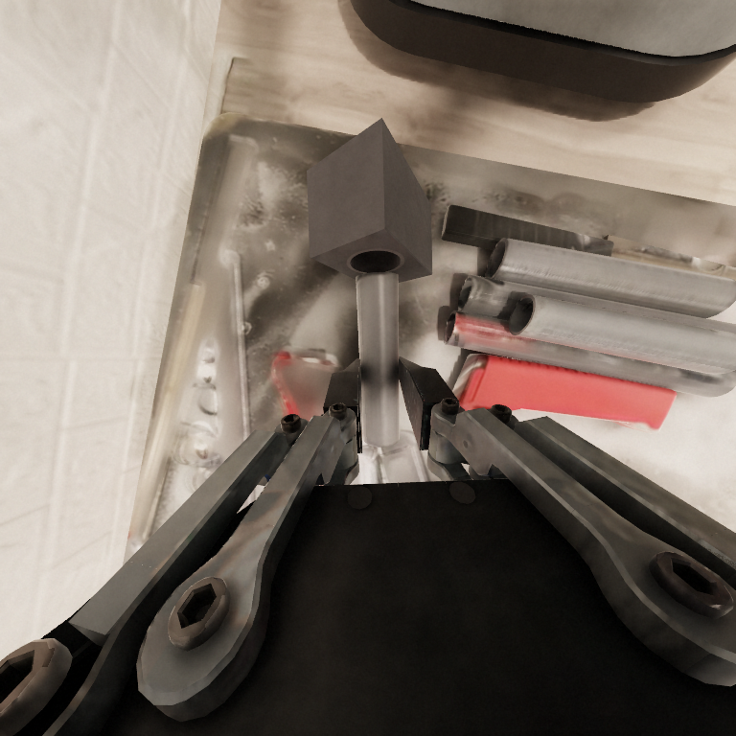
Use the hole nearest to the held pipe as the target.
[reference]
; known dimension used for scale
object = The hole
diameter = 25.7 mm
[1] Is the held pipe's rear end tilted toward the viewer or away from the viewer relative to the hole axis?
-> away
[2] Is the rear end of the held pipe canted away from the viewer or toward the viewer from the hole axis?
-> away
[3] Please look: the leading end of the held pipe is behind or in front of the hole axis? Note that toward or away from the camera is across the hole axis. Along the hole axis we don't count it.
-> behind
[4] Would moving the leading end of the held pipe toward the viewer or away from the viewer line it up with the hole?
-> toward
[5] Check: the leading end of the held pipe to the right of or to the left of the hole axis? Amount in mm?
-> right, 0.6 mm
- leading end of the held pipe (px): (376, 276)
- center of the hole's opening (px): (375, 263)
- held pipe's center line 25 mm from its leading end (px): (378, 325)
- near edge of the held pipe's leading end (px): (376, 272)
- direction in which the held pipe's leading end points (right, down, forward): [-0.04, -0.98, -0.21]
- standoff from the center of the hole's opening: 6.1 mm
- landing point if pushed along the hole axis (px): (376, 264)
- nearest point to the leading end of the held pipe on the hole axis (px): (375, 275)
